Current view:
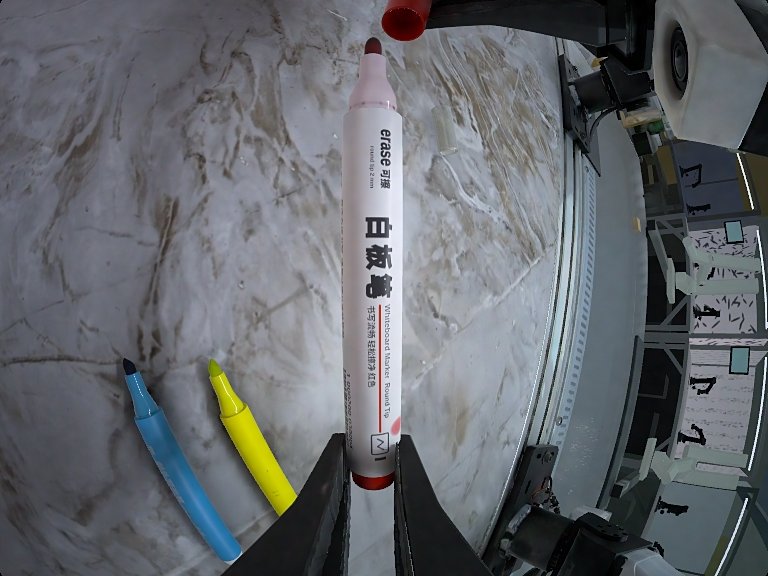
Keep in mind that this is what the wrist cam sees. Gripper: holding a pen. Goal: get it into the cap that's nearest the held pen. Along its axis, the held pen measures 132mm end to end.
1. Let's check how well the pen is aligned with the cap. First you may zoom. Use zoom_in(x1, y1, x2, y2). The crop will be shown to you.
zoom_in(300, 0, 450, 150)
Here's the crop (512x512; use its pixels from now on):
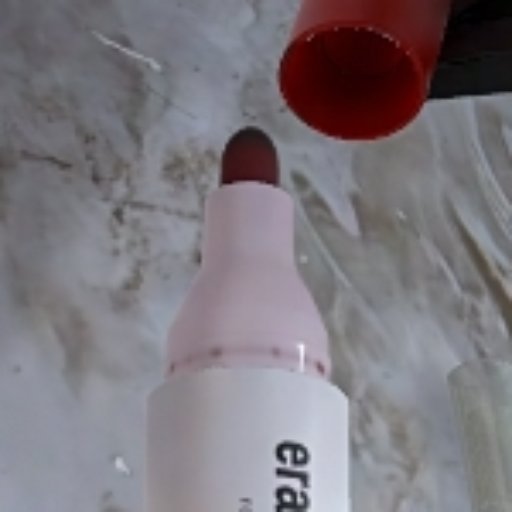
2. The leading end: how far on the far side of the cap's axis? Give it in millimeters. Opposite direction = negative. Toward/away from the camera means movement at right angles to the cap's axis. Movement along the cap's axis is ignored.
-6.6
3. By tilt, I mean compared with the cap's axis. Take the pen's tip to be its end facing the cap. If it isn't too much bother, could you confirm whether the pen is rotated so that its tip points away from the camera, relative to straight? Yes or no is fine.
No
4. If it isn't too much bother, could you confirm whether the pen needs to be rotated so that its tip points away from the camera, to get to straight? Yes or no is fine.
Yes
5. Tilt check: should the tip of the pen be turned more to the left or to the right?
right
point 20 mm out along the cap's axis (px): (324,175)
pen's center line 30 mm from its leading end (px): (245,444)
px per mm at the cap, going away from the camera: 7.8
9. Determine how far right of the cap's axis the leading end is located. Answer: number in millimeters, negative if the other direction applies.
-7.4
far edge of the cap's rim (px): (333,130)
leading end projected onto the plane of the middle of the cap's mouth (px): (299,12)
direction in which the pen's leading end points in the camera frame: [0.00, -0.99, -0.14]
